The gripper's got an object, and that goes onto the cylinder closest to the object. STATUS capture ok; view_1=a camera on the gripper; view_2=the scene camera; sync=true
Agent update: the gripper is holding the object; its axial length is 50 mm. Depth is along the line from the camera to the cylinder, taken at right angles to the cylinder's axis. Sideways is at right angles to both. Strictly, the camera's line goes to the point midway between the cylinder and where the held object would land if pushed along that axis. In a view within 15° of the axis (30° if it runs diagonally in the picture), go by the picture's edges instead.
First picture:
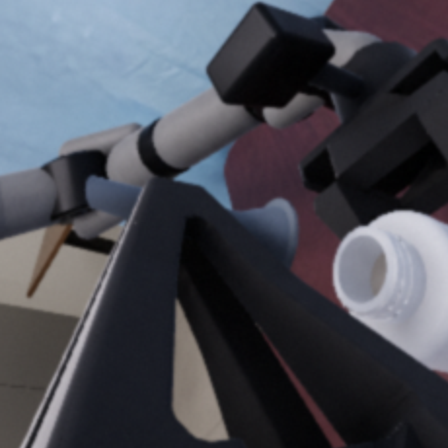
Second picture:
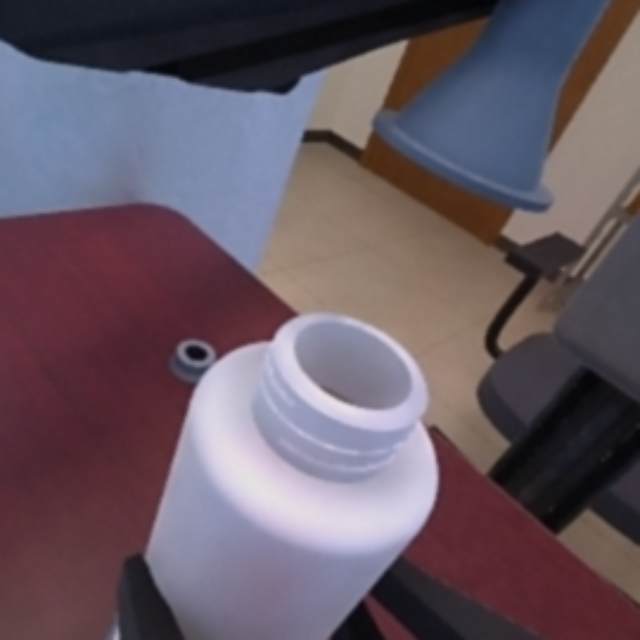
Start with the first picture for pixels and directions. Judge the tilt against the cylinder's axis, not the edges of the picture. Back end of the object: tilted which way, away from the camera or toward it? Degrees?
Away from the camera, 4°
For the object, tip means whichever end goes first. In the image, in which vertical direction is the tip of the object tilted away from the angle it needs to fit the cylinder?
Up
